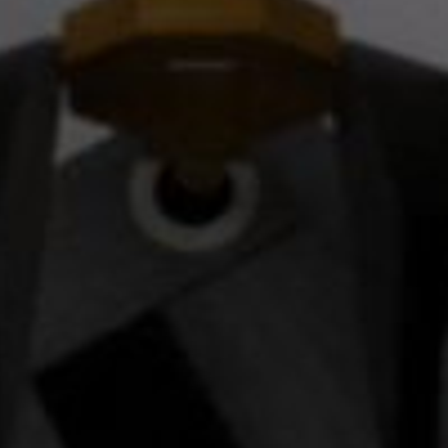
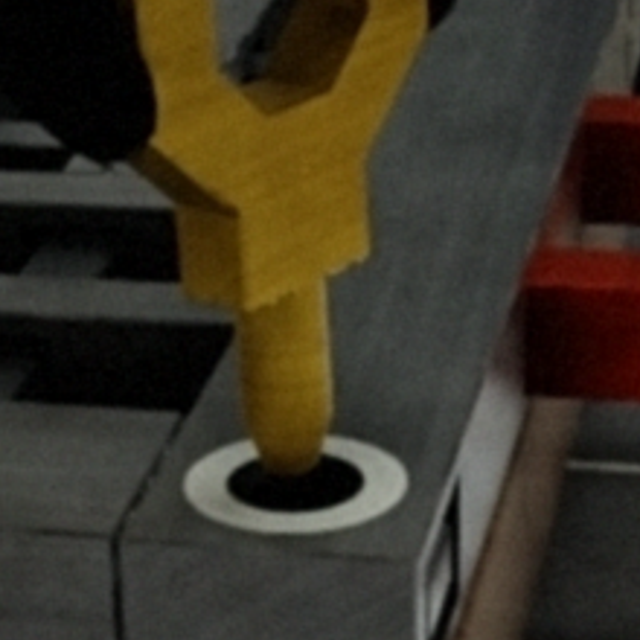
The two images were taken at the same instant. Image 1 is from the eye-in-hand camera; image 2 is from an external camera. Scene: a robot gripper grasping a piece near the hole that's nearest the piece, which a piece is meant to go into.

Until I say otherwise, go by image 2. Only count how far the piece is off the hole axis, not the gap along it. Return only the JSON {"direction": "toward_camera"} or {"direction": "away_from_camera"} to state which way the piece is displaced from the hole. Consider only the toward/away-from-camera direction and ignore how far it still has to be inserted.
{"direction": "toward_camera"}
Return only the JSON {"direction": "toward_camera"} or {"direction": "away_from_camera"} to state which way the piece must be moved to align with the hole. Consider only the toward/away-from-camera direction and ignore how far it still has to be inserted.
{"direction": "away_from_camera"}
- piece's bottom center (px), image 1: (200, 180)
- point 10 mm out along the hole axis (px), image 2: (292, 345)
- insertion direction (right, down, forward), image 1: [0.01, 0.54, 0.84]
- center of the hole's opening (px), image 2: (295, 482)
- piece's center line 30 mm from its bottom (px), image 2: (258, 27)
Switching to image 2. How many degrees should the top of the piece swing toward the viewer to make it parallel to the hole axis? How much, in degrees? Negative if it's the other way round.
1
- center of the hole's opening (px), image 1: (193, 189)
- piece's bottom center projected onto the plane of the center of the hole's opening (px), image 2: (291, 487)
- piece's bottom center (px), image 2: (291, 466)
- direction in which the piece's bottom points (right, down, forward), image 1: [-0.01, 0.50, 0.86]
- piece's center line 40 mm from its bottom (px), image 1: (200, 31)
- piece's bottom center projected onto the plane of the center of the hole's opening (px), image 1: (201, 185)
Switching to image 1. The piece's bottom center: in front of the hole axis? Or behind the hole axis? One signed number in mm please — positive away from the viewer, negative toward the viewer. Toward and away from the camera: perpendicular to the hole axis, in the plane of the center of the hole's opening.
0
